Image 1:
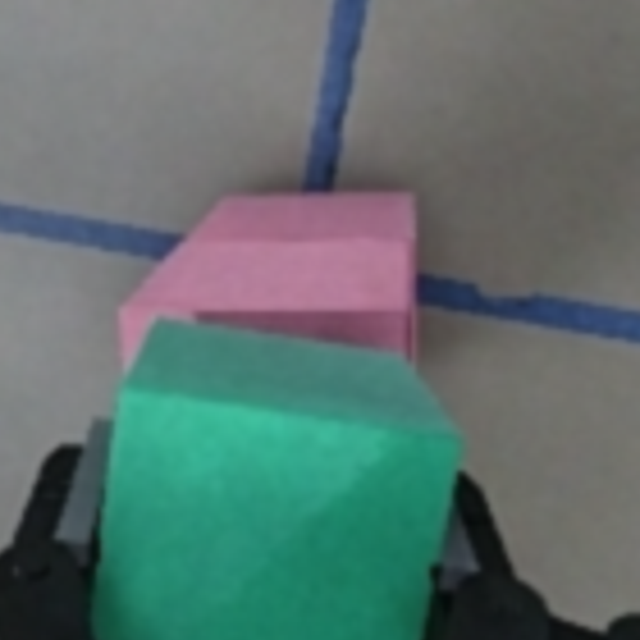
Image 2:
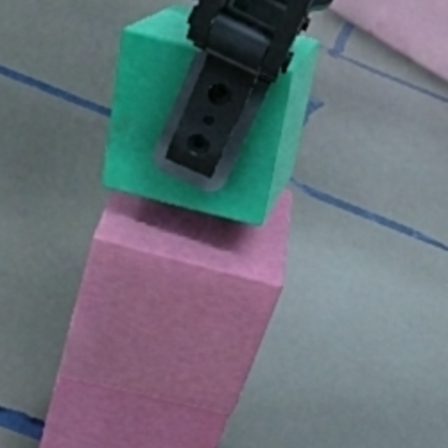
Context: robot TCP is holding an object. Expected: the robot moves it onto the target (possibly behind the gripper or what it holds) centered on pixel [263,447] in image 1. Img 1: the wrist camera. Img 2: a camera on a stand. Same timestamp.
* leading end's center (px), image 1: (258, 459)
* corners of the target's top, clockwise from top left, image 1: (116, 308), (409, 310), (406, 582), (138, 564)
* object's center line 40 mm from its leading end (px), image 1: (262, 550)
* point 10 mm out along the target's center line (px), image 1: (256, 470)
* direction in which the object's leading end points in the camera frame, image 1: [0.04, -0.18, 0.98]
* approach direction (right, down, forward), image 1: [0.19, -0.30, 0.94]
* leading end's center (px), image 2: (203, 180)
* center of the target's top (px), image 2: (203, 210)
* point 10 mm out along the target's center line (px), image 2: (211, 186)
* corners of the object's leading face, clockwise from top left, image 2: (100, 187), (154, 140), (292, 175), (261, 227)
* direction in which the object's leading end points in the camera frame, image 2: [-0.23, 0.91, 0.33]
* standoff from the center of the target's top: 10.8 mm
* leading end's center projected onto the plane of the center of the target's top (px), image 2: (195, 207)
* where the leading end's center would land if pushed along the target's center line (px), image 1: (265, 434)
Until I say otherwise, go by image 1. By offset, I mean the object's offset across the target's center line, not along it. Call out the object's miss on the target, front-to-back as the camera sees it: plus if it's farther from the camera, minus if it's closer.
-2.9 mm
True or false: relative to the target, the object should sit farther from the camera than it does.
True
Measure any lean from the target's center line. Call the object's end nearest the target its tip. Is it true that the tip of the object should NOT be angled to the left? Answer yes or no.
yes
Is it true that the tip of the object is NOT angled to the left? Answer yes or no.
no
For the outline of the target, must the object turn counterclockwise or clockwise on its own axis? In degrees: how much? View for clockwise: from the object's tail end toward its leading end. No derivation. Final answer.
counterclockwise, 11°
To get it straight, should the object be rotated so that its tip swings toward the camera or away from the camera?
Toward the camera
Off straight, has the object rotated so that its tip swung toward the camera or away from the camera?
Away from the camera
